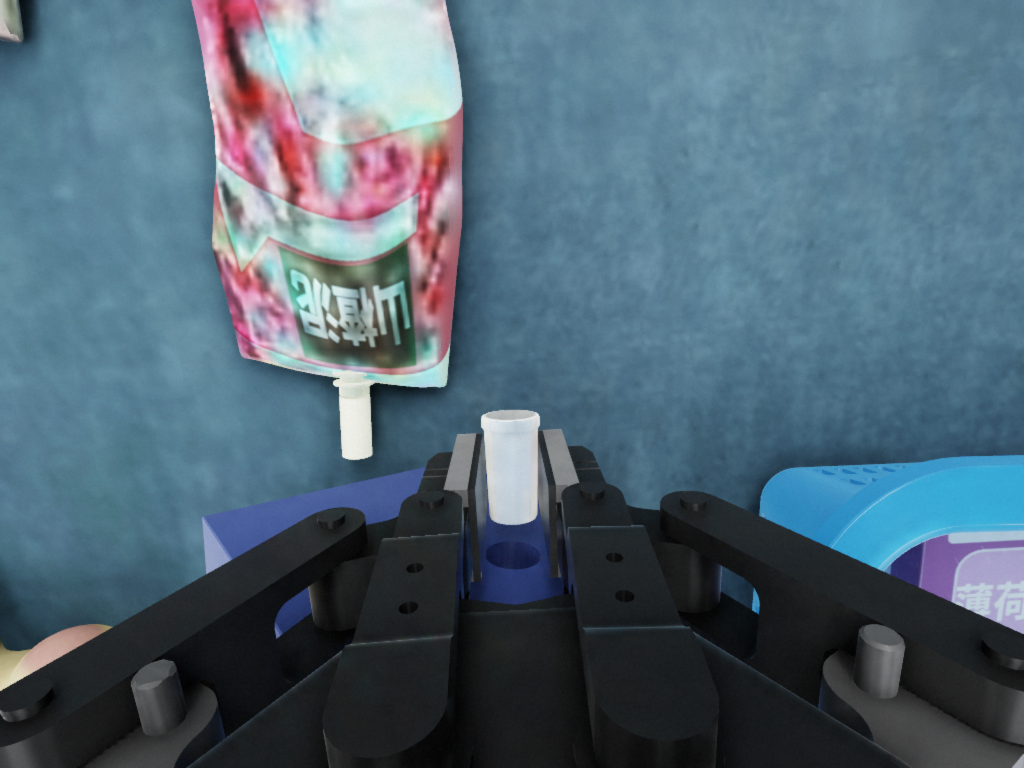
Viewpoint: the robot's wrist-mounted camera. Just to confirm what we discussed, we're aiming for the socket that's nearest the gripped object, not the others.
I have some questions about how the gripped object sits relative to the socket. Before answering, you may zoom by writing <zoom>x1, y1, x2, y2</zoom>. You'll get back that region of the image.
<zoom>380, 340, 620, 580</zoom>
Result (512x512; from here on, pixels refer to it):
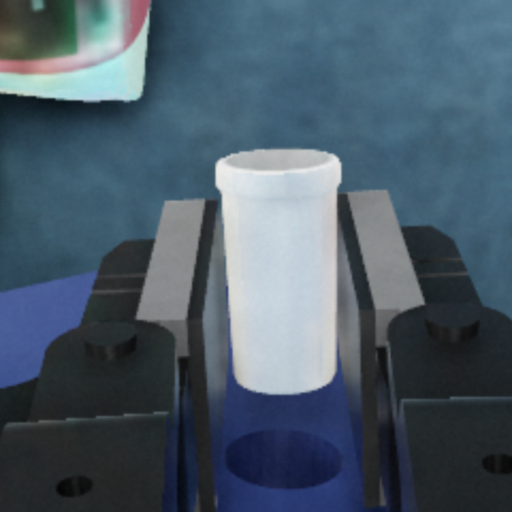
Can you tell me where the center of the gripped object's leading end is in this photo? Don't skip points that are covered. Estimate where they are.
[285, 377]
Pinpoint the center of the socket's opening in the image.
[283, 458]
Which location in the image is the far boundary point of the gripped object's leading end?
[286, 358]
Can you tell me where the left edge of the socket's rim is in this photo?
[223, 455]
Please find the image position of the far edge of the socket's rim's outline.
[284, 429]
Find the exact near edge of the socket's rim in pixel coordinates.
[282, 489]
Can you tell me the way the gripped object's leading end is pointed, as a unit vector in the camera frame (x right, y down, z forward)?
[0.03, 0.99, 0.15]
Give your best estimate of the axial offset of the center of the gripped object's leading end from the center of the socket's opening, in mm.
12.0 mm
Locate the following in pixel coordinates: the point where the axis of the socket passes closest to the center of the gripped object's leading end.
[287, 371]
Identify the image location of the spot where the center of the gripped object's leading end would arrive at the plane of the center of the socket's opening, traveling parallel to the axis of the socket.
[280, 465]
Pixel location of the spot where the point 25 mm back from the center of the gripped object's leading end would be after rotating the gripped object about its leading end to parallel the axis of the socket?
[293, 183]
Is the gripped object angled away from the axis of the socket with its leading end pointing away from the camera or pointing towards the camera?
Towards
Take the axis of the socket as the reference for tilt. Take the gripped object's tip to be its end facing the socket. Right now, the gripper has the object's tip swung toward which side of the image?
Right
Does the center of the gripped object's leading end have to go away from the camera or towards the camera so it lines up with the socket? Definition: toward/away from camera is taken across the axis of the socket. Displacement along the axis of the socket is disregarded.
Away
